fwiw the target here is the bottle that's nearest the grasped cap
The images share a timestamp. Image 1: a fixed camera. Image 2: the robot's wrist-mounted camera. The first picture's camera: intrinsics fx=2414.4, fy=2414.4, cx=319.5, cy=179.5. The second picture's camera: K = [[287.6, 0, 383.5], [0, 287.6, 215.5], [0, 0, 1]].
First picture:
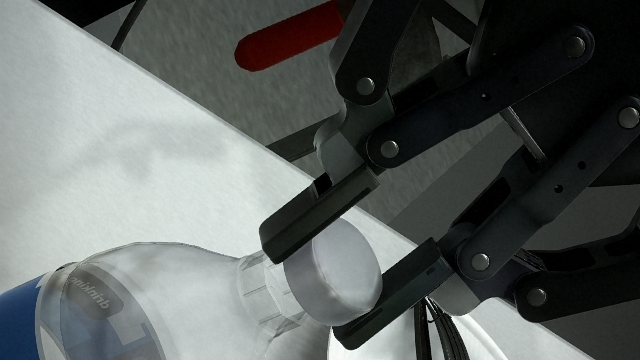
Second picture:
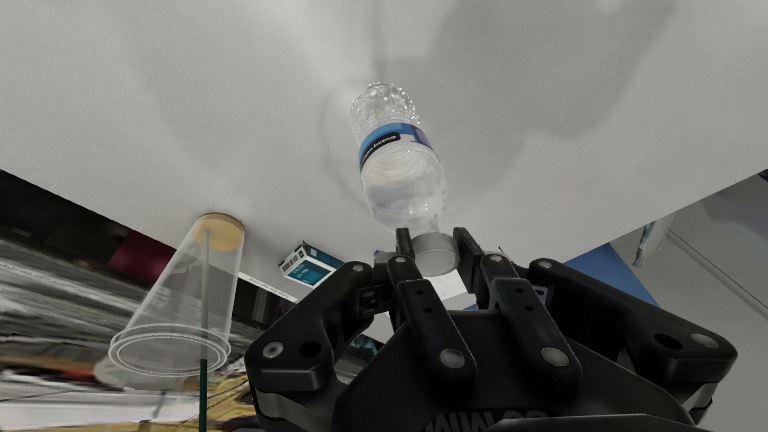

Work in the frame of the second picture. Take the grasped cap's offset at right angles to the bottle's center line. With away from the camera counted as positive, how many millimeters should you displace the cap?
2 mm

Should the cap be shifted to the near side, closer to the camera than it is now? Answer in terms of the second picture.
No

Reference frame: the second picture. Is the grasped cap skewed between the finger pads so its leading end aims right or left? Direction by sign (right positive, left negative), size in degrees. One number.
-0.1

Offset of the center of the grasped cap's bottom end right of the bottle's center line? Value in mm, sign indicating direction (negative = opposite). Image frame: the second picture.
4

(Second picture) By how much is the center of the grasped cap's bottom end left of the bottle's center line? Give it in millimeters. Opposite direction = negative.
-4

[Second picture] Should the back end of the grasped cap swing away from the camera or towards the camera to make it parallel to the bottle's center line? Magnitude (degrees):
4.1 degrees towards

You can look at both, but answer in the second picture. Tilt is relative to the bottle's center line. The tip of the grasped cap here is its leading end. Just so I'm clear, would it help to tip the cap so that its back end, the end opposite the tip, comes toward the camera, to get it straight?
Yes
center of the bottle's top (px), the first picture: (287, 284)
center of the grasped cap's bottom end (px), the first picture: (317, 279)
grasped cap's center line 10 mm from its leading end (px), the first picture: (343, 265)
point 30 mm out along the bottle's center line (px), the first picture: (375, 246)
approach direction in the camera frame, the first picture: [-0.82, 0.37, 0.43]
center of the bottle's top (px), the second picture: (422, 241)
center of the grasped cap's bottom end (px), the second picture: (431, 246)
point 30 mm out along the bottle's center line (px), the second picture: (435, 283)
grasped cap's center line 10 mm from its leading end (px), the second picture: (433, 261)
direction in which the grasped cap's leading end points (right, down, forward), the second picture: [-0.02, -0.76, 0.65]
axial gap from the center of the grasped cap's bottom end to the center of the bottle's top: 7 mm
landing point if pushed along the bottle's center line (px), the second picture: (427, 237)
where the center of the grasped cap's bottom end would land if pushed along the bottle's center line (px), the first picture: (295, 288)
